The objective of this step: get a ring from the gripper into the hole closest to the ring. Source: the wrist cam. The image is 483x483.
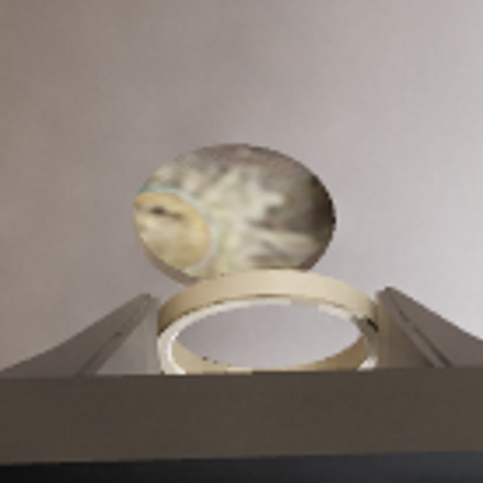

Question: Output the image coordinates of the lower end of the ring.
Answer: (268, 325)
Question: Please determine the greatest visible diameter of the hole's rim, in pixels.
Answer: 203 px
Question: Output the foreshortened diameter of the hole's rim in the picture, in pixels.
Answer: 150 px
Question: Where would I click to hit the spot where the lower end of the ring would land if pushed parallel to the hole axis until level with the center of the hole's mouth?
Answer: (268, 209)
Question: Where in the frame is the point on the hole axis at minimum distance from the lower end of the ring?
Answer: (229, 339)
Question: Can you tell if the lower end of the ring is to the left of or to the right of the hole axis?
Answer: Right
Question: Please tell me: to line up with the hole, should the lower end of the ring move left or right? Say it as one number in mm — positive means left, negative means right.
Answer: 5.1
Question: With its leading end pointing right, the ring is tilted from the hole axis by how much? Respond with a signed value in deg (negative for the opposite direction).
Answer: -1
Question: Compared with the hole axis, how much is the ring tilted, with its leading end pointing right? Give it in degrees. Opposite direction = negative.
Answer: -1
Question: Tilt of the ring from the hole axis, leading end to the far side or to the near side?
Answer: Near side
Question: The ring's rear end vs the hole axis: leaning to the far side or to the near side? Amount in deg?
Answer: Far side, 14°
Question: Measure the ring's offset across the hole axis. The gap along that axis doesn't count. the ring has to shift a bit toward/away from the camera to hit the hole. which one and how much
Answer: away, 2.7 mm
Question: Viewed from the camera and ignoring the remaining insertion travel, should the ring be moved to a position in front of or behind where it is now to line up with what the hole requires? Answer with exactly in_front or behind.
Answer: behind
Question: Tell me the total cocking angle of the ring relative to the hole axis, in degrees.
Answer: 14°
